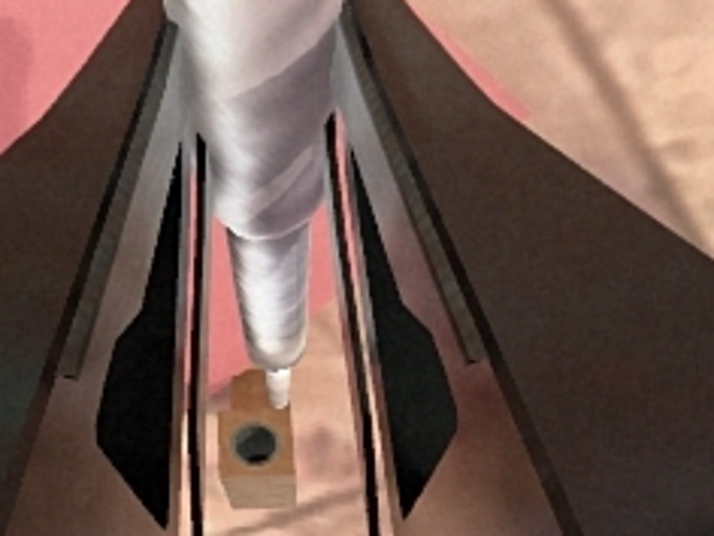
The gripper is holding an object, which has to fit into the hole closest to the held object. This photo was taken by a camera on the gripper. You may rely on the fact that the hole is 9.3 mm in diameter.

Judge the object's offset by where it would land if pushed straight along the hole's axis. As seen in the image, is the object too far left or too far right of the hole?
Too far right
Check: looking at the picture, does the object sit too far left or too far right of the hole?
Too far right
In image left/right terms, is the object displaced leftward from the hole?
No
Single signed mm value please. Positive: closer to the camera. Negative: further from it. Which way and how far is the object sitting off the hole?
-7
